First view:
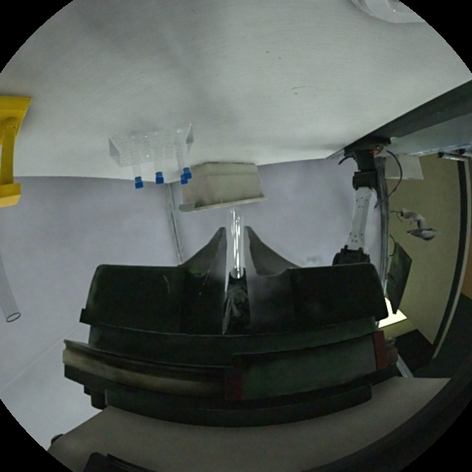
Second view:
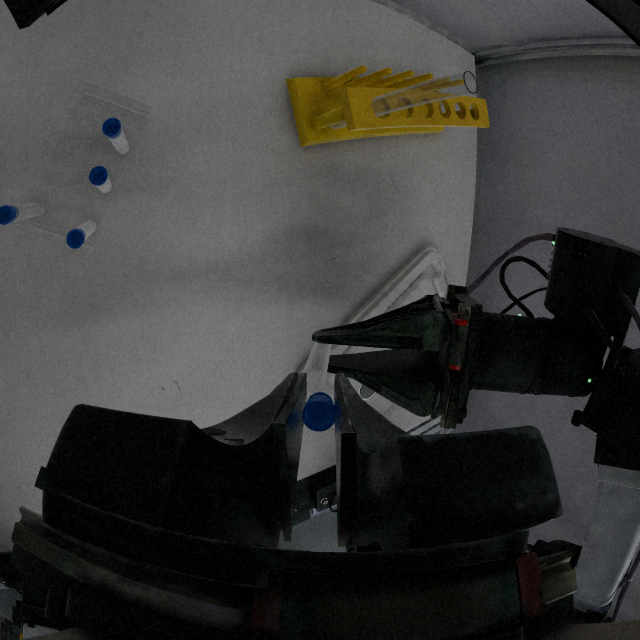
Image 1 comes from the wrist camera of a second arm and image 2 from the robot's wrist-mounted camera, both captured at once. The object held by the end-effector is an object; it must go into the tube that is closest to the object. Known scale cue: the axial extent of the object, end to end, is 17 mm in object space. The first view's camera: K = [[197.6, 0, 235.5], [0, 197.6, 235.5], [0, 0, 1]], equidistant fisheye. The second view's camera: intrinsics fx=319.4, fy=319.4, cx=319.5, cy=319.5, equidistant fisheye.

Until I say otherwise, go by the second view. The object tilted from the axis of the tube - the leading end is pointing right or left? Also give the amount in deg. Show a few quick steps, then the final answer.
Leading end at (320, 402)
10 mm back along its center line: (319, 410)
If it were straight, that would be at (318, 413)
The difference has a component of 0.5 px right
At about 2.48 px/mm, that's 0.5 / 2.48 = 0.2 mm
Its back end leans asin(0.2 / 10) = 1° that way, so its leading end points left
Final answer: 1 degree left
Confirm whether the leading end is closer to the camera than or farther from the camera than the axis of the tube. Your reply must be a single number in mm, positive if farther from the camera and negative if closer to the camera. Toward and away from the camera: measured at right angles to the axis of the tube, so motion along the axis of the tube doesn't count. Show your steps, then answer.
The second view: leading end at (320, 402), tube at (312, 381)
The first view: leading end at (240, 285), tube at (236, 272)
Let g be the gap along the axis, d the offset away from the second view's camera, and s the offset to the right in the second view
s ≈ 5.6 mm
In the second view it looks 8.3 mm out along the axis: 0.39 g + 0.92 d - 0.04 s = 8.3
In the first view it looks 12.7 mm out along the axis: 0.54 g - 0.13 d + 0.83 s = 12.7
Solving: g = 15.6 mm, d = 2.7 mm
Final answer: +2.7
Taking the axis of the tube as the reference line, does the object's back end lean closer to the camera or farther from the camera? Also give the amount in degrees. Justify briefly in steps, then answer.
If it were straight, the object would be seen about 27° from end-on
It's seen about 19° from end-on
Its back end leans 27 - 19 = 8° closer to the camera, so its leading end points farther from the camera
Final answer: 8 degrees closer
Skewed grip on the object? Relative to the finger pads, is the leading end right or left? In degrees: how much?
0 degrees
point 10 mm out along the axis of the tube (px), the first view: (237, 278)
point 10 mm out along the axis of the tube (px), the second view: (310, 389)
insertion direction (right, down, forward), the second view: [0.08, -0.20, 0.98]
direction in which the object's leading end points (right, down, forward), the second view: [0.04, -0.06, 1.00]
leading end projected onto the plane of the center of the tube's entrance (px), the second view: (323, 388)
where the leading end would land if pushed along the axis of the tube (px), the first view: (240, 277)
